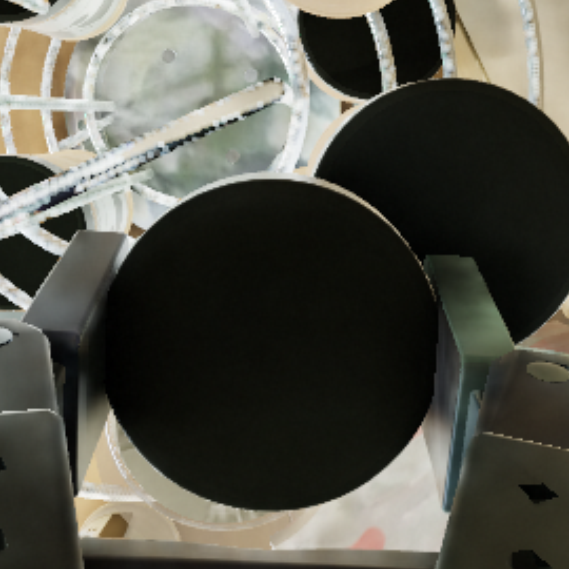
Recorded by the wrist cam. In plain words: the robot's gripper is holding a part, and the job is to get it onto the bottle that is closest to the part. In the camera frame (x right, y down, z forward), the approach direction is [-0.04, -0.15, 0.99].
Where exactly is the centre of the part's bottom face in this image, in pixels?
(272, 330)
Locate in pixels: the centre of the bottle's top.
(223, 422)
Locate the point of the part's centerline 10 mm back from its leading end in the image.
(272, 347)
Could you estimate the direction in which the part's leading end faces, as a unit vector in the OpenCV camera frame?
[-0.05, -0.16, 0.99]
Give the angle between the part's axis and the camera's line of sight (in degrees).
13.2
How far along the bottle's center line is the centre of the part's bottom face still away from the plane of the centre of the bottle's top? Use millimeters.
27 mm
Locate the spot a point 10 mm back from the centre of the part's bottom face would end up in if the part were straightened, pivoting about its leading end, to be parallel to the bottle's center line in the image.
(271, 346)
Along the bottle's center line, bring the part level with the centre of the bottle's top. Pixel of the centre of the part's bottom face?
(276, 295)
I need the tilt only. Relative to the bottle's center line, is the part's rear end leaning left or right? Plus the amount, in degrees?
0.8 degrees right
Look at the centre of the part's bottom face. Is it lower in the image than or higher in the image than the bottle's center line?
higher
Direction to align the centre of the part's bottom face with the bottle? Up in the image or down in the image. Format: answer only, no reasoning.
down
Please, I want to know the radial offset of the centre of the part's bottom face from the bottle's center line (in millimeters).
24
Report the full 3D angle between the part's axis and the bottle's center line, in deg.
1.0
